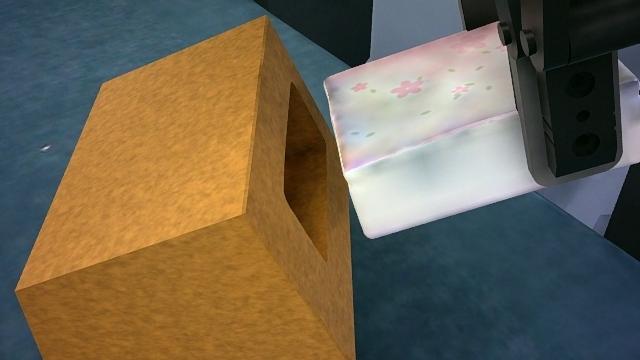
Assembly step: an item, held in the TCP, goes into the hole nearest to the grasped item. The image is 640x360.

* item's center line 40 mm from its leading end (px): (478, 109)
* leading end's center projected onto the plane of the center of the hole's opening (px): (307, 164)
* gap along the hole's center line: 10.4 mm
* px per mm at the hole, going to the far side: 1.0
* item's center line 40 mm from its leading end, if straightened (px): (478, 104)

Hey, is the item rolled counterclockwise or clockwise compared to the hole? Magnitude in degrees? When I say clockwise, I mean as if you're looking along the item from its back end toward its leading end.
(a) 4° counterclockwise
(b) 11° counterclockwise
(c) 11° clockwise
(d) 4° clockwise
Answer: d
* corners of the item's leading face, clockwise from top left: (320, 76), (343, 138), (363, 242), (337, 173)

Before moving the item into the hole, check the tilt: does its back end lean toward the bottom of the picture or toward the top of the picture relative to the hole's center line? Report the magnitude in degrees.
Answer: down, 2°
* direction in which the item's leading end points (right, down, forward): [-0.95, 0.30, 0.12]

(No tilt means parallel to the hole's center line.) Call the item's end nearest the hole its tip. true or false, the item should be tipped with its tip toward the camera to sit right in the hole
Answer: false

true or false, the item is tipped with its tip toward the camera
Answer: true
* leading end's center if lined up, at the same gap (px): (340, 153)
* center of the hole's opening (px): (307, 164)

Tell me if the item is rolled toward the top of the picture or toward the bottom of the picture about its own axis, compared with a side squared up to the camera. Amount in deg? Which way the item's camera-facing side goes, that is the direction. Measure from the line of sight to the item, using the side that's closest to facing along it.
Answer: down, 33°
